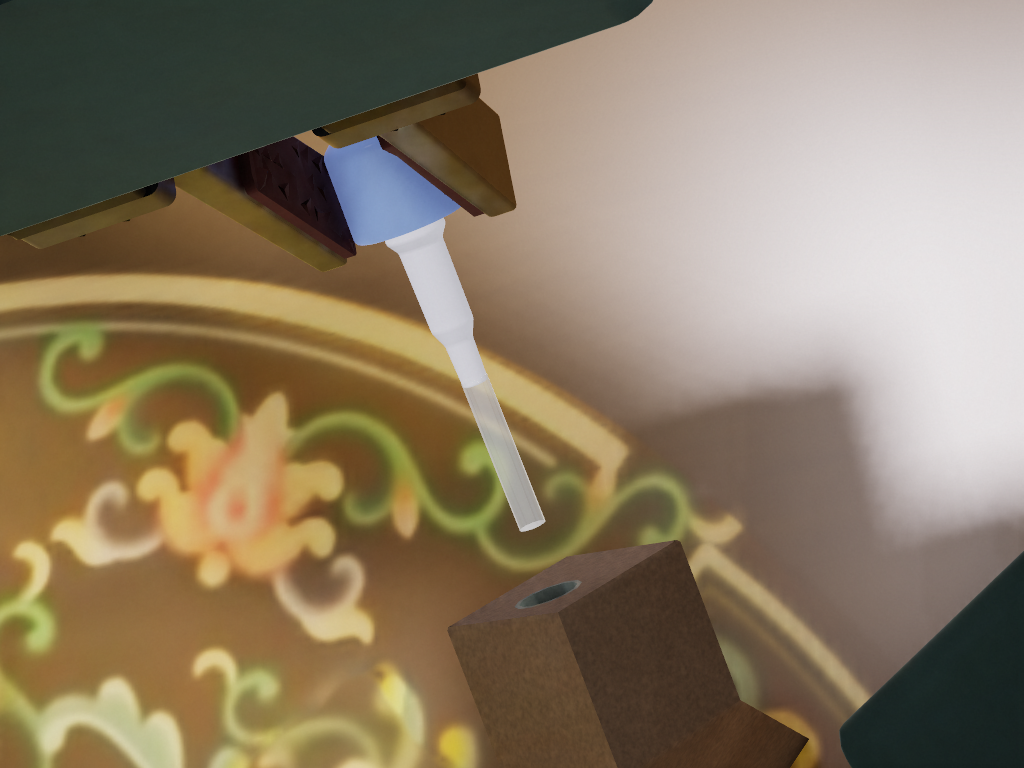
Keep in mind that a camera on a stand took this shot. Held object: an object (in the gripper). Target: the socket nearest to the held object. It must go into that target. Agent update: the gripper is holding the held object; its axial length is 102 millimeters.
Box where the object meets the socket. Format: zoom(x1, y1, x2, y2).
zoom(330, 300, 690, 660)
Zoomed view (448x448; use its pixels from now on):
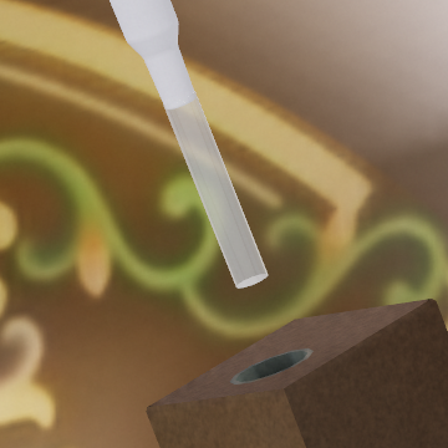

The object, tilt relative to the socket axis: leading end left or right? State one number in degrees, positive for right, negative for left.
1

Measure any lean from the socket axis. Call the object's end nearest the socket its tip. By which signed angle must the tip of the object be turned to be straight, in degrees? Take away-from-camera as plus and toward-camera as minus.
-2°

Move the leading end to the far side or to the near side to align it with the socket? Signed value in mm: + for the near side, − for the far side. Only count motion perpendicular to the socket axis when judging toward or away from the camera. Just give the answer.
-9.1
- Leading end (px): [252, 280]
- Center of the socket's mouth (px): [271, 366]
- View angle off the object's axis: 77°
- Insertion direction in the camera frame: [0.35, 0.92, 0.15]
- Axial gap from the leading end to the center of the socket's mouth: 14.1 mm
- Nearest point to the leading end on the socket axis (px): [236, 274]
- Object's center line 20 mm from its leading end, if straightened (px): [201, 148]
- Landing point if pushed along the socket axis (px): [287, 374]
